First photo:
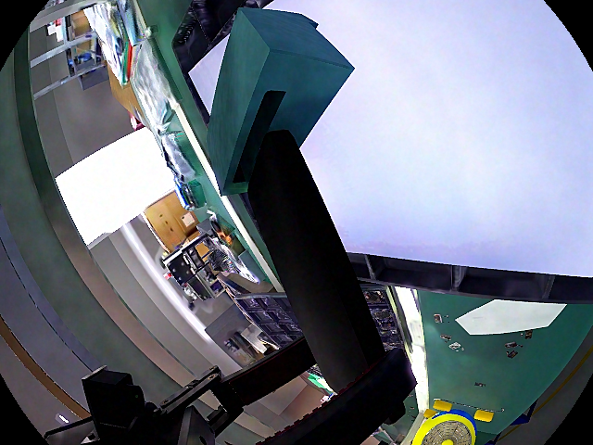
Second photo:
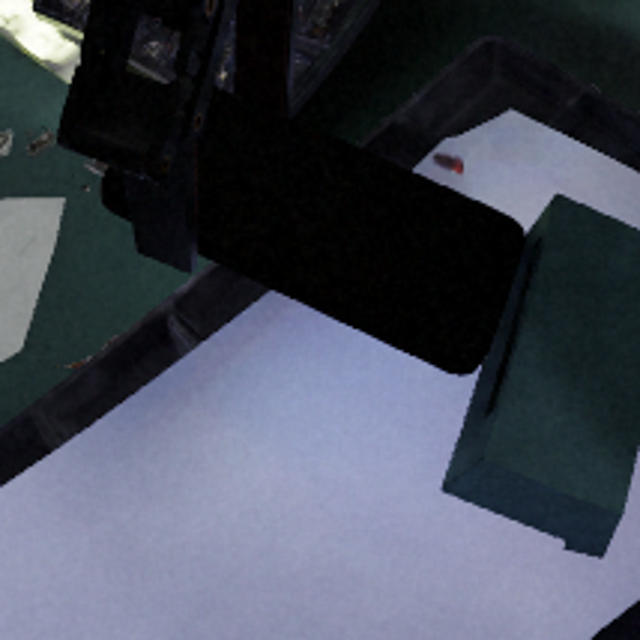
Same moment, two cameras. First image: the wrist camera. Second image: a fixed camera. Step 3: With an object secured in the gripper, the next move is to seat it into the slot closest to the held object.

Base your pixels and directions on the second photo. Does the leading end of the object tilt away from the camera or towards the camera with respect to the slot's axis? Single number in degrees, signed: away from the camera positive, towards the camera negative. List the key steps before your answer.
If it were straight, the object would be seen about 78° from end-on
It's seen about 83° from end-on
Its back end leans 83 - 78 = 5° away from the camera, so its leading end points towards the camera
=> -5
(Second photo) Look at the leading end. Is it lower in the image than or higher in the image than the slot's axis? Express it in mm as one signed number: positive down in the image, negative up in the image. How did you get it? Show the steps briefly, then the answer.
Leading end at (506, 300), slot at (515, 323)
Gap along the axis ≈ 4.2 mm
Pushed straight in, it lands at (516, 304)
Its miss has a component of 17.7 px up in the image
Scale that way ≈ 2.77 px/mm
Offset = 17.7 / 2.77 = 6.4 mm
=> -6.4
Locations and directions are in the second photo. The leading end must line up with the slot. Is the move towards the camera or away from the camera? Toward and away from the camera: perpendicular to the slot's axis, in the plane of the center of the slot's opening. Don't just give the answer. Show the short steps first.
The second photo: leading end at (506, 300), slot at (515, 323)
The first photo: leading end at (260, 163), slot at (253, 145)
Let g be the gap along the axis, d the offset away from the second photo's camera, and s the offset downward in the second photo
s ≈ -6.4 mm
In the second photo it looks 6.7 mm out along the axis: 0.98 g + 0.22 d = 6.7
In the first photo it looks 0.4 mm across the axis (right is positive): 0.51 d + 0.86 s = 0.4
Solving: g = 4.2 mm, d = 11.6 mm
=> towards
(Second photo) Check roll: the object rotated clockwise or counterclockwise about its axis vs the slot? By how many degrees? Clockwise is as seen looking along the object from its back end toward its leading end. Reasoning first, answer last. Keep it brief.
Across its leading end, its midline runs from (482, 368) to (525, 239)
Matched to the slot, that would run from (478, 373) to (529, 233)
So it's rolled about 7° counterclockwise
=> counterclockwise, 7°
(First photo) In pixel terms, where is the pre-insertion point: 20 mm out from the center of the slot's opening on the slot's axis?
(264, 175)
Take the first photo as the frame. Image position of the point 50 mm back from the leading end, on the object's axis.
(293, 243)
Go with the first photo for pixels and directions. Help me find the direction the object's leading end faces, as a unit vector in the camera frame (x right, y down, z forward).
[-0.38, -0.91, 0.16]
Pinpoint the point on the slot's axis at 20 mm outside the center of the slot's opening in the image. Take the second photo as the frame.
(466, 302)
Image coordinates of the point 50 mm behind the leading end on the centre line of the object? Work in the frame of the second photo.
(386, 244)
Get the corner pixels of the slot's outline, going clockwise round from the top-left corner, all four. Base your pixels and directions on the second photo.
(542, 234), (493, 411), (483, 420), (532, 246)
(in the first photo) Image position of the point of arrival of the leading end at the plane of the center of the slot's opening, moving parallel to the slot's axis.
(258, 157)
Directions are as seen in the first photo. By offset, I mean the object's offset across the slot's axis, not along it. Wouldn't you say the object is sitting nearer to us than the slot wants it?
No
